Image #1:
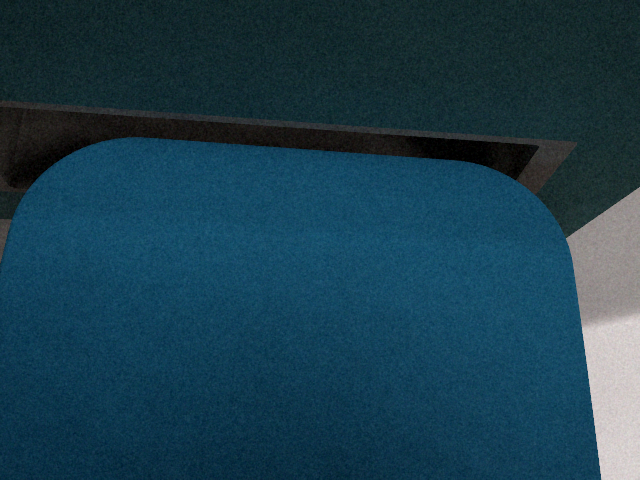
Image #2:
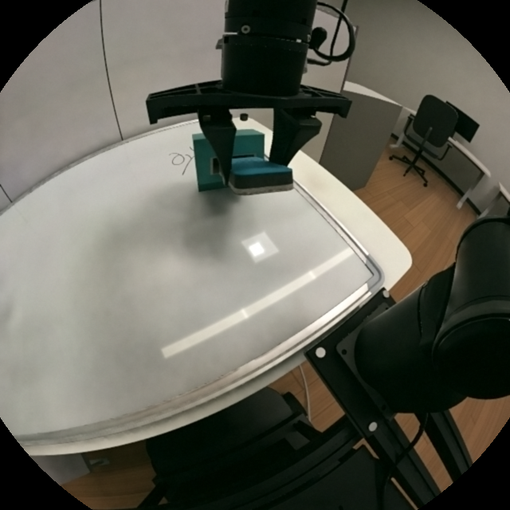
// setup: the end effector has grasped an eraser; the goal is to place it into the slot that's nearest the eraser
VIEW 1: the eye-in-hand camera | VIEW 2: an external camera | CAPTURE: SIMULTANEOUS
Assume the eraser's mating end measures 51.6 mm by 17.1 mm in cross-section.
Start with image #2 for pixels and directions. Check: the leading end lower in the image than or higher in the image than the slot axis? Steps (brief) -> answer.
Leading end at [237, 164], slot at [234, 163]
Gap along the axis ≈ 0.9 mm
Pushed straight in, it lands at [237, 164]
Its miss has a component of 1.5 px toward the bottom of the picture
Scale that way ≈ 0.74 px/mm
Offset = 1.5 / 0.74 = 2.0 mm
Answer: lower
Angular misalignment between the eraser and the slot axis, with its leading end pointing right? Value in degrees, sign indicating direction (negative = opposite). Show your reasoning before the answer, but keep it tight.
Leading end at [237, 164]
50 mm back along its center line: [248, 170]
If it were straight, that would be at [248, 178]
The difference has a component of 0.2 px left
At about 0.93 px/mm, that's 0.2 / 0.93 = 0.2 mm
Its back end leans asin(0.2 / 50) = 0° that way
Answer: 0
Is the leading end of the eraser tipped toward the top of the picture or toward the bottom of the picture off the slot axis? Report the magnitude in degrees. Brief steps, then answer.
Leading end at [237, 164]
50 mm back along its center line: [248, 170]
If it were straight, that would be at [248, 178]
The difference has a component of 7.1 px toward the top of the picture
At about 0.88 px/mm, that's 7.1 / 0.88 = 8.1 mm
Its back end leans asin(8.1 / 50) = 9° that way, so its leading end points toward the bottom of the picture
Answer: 9° down
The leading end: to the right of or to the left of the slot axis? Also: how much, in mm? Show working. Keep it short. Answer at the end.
Leading end at [237, 164], slot at [234, 163]
Gap along the axis ≈ 0.9 mm
Pushed straight in, it lands at [237, 164]
Its miss has a component of 3.6 px right
Scale that way ≈ 0.79 px/mm
Offset = 3.6 / 0.79 = 4.6 mm
Answer: 4.6 mm right
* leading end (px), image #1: [298, 188]
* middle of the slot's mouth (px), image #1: [253, 169]
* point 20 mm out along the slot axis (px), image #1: [239, 369]
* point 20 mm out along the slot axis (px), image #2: [237, 168]
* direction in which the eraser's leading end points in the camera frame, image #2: [-0.29, -0.51, 0.81]
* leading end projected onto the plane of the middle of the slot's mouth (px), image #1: [298, 180]
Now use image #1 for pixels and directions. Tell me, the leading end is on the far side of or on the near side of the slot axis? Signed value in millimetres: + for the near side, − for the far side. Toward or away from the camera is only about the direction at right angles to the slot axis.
-2.0
